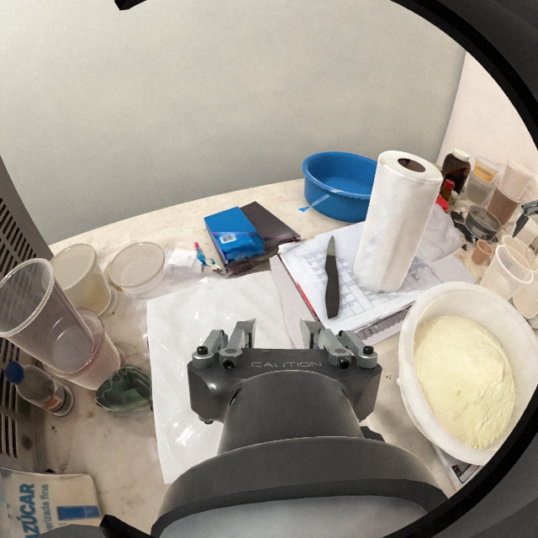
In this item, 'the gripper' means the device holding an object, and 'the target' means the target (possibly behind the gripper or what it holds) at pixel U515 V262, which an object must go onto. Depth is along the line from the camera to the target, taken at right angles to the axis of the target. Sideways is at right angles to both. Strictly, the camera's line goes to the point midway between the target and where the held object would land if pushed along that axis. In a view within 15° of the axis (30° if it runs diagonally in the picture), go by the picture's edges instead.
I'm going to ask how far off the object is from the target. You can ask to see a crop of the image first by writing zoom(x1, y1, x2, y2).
zoom(438, 210, 538, 310)
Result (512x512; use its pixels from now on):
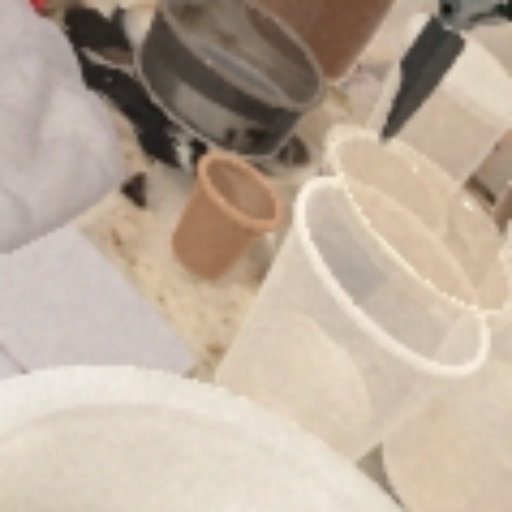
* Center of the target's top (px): [398, 268]
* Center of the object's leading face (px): [421, 233]
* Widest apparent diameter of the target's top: 252 px
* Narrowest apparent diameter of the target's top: 111 px
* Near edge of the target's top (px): [361, 316]
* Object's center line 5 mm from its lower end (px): [427, 224]
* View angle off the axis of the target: 64°
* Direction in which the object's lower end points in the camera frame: [-0.01, 0.68, 0.73]
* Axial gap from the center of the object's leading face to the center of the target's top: 20 mm
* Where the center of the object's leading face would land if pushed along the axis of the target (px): [396, 267]
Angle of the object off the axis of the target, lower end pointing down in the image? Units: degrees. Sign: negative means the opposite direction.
1
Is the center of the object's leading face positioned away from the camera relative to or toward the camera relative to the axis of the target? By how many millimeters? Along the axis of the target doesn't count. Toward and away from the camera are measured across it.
Unclear from this view: probably between 14 mm toward and 4 mm away. A closer look or another angle would help.
